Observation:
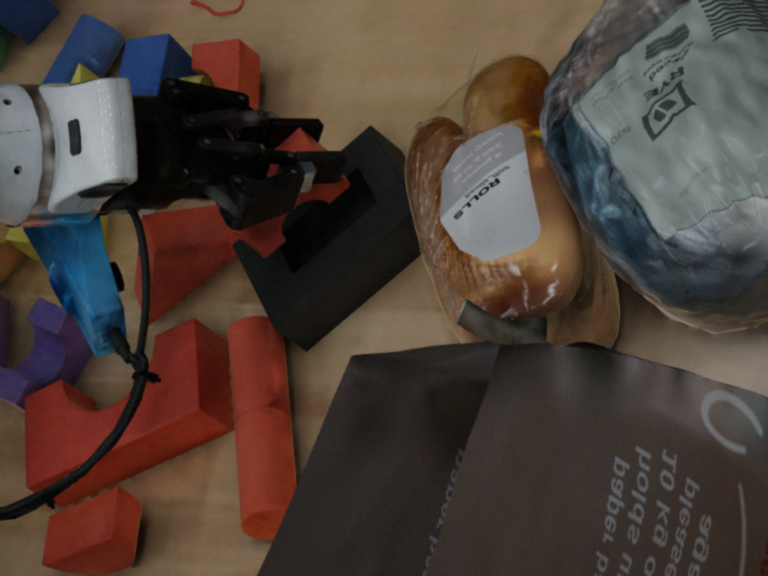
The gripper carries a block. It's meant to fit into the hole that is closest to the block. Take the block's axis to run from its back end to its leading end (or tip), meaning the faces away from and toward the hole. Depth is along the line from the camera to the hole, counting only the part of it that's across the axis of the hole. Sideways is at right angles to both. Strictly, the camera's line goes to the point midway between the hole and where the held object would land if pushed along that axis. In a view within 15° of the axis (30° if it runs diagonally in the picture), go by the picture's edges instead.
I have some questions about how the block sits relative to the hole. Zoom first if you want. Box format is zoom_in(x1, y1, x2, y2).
zoom_in(190, 130, 420, 360)
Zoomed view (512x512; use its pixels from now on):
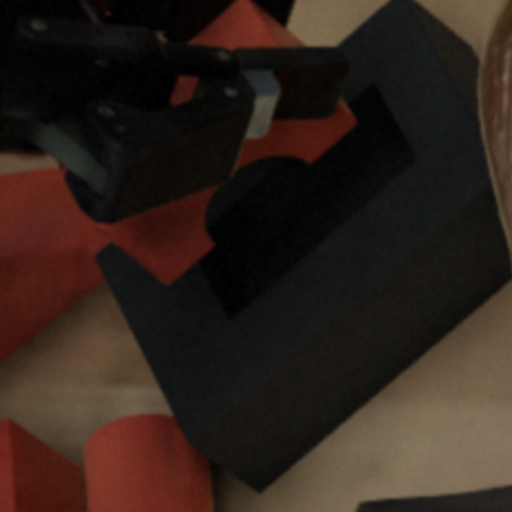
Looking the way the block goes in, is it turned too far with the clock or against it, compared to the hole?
Against it
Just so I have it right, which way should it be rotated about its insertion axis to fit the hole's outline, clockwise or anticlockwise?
Clockwise
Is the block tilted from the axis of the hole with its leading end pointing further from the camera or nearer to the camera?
further
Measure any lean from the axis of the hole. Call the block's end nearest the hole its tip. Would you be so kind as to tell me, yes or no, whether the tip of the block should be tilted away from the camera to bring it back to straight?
No
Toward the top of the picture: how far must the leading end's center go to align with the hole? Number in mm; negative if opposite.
3.3
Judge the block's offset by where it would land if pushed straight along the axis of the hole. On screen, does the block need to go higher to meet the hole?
Yes
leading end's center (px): (238, 167)
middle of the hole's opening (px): (301, 201)
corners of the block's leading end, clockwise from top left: (120, 209), (309, 47), (359, 123), (168, 287)
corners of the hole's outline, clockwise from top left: (188, 242), (374, 81), (417, 159), (229, 321)
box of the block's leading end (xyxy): [120, 47, 359, 287]
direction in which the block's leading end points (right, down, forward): [0.51, 0.43, 0.75]
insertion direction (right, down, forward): [0.57, 0.43, 0.70]
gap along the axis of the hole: 28.5 mm
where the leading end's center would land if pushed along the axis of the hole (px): (295, 210)
